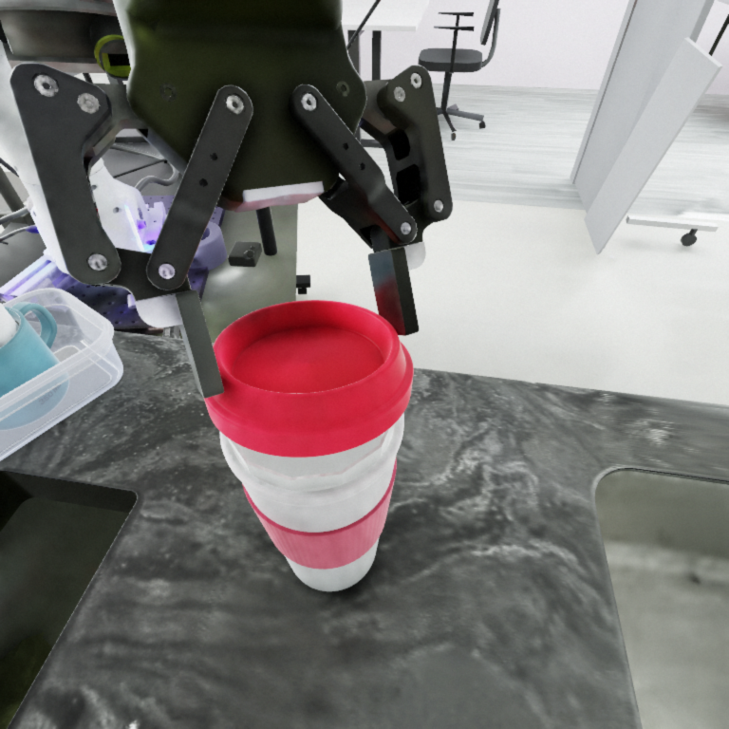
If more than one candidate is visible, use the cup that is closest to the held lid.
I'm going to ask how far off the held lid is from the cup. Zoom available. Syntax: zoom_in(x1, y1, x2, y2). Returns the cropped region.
zoom_in(110, 290, 470, 650)
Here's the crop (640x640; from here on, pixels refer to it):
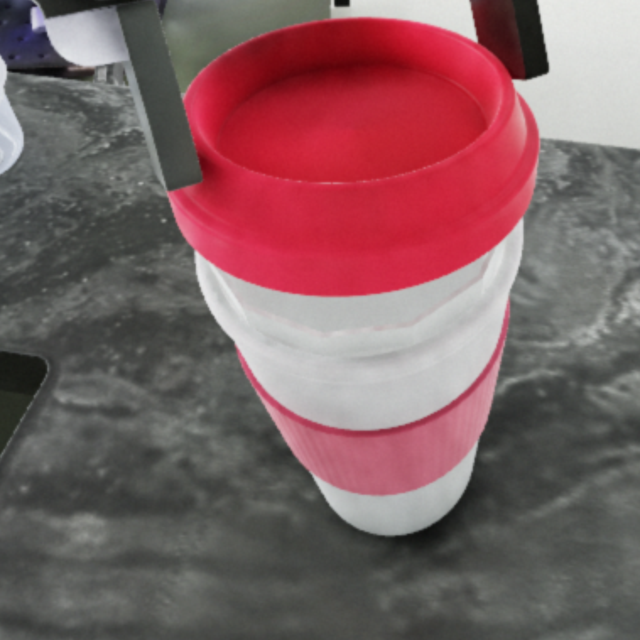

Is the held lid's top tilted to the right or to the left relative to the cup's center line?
right

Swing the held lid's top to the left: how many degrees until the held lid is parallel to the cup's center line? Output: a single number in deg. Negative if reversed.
3

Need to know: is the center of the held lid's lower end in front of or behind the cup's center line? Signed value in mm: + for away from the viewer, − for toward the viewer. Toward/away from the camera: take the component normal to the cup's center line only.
-0.8

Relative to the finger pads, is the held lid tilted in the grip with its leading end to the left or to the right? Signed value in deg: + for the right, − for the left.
0

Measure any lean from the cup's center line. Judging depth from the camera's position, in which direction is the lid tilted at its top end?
Away from the camera's position

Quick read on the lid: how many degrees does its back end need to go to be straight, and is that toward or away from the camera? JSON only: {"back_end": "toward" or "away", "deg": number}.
{"back_end": "toward", "deg": 11}
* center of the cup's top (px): [357, 200]
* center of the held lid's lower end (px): [357, 165]
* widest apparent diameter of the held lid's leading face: 364 px
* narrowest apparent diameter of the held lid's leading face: 218 px
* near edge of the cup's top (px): [377, 334]
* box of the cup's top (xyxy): [204, 96, 509, 337]
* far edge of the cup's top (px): [342, 98]
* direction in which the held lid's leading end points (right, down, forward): [0.00, 0.83, 0.56]
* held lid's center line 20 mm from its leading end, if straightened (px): [349, 109]
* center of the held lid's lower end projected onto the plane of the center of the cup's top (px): [362, 201]
